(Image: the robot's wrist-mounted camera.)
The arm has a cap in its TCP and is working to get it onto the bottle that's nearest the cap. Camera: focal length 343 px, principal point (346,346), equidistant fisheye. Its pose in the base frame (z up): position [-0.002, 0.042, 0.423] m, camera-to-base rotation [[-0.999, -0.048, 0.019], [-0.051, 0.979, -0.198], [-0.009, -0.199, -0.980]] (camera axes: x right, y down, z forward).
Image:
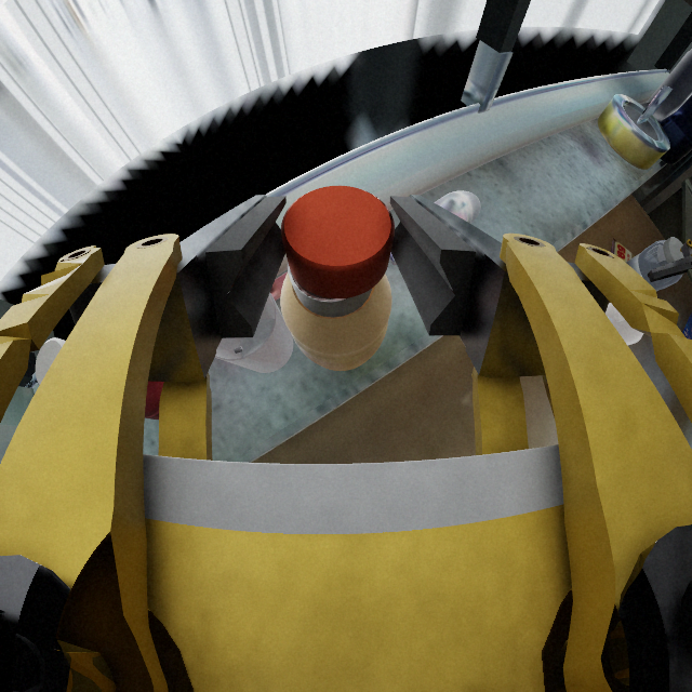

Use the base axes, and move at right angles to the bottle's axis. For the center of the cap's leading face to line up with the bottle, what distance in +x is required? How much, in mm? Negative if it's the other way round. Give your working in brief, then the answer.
Move right ≈ -3.2 mm, along [-0.99, -0.14, 0.00]
Move away from the camera ≈ -1.5 mm, along [0.14, -0.99, 0.00]
x: -3.2 × -0.99 + -1.5 × 0.14 = 3.0 mm
Answer: 3.0

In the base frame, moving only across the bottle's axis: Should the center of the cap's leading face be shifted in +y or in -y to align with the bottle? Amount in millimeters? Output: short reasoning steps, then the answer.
Move right ≈ -3.2 mm, along [-0.99, -0.14, 0.00]
Move away from the camera ≈ -1.5 mm, along [0.14, -0.99, 0.00]
y: -3.2 × -0.14 + -1.5 × -0.99 = 1.9 mm
Answer: 1.9 mm +y

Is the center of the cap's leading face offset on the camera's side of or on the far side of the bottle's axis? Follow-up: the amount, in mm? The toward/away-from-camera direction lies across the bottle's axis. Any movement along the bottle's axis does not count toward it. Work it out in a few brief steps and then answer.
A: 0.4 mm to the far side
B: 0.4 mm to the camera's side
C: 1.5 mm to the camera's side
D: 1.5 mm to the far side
Bottom at (338,254), bottle at (331,262)
Gap along the axis ≈ 3.4 mm
Pushed straight on, it lands at (338,257)
Its miss has a component of 3.4 px away from the camera
Scale that way ≈ 2.21 px/mm
Offset = 3.4 / 2.21 = 1.5 mm
Answer: D

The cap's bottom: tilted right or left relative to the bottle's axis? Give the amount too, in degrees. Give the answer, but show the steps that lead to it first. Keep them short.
Bottom at (338,254)
20 mm back along its center line: (337,221)
If it were straight, that would be at (336,228)
The difference has a component of 1.5 px right
At about 2.92 px/mm, that's 1.5 / 2.92 = 0.5 mm
Its top leans asin(0.5 / 20) = 1° that way, so its bottom points left
Answer: 1° left

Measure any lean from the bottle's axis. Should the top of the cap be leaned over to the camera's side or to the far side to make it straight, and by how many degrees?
To the camera's side, 8 degrees.

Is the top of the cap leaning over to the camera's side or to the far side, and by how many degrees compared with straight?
To the far side, 8 degrees.

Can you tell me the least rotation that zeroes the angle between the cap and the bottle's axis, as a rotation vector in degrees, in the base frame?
[-8, 0, 0]

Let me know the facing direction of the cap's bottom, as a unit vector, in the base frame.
[0.01, 0.14, -0.99]

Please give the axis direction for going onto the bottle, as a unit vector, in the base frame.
[0.00, 0.00, -1.00]
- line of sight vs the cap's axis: 35°
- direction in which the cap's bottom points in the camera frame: [0.00, 0.33, 0.94]
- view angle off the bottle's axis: 26°
